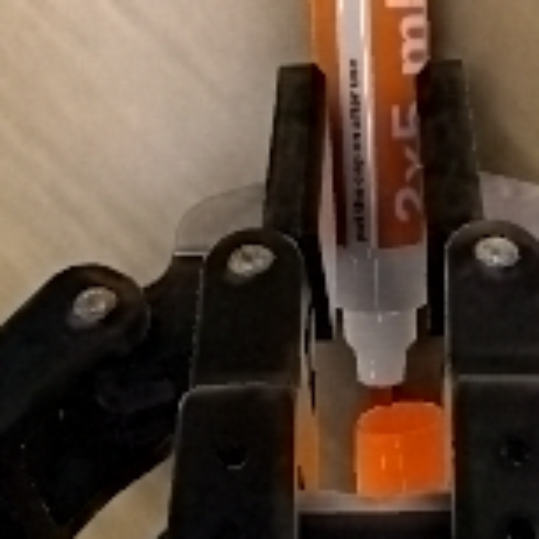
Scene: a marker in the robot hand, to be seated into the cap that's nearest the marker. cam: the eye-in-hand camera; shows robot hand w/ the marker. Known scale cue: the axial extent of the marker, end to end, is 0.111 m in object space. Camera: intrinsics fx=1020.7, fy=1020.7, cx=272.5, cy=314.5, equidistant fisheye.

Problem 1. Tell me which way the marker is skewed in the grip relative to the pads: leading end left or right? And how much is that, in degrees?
left, 1°
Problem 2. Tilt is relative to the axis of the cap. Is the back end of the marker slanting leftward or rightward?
It slants rightward.
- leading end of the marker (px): (381, 410)
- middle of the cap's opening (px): (400, 418)
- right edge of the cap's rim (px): (438, 412)
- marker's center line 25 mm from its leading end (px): (378, 263)
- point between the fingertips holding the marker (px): (373, 113)
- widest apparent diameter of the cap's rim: 77 px
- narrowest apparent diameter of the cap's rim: 30 px
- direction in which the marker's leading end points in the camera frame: [0.05, 0.96, 0.29]
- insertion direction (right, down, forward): [0.16, 0.95, 0.27]
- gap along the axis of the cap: 1.7 mm
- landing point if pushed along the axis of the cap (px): (383, 419)
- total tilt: 6°
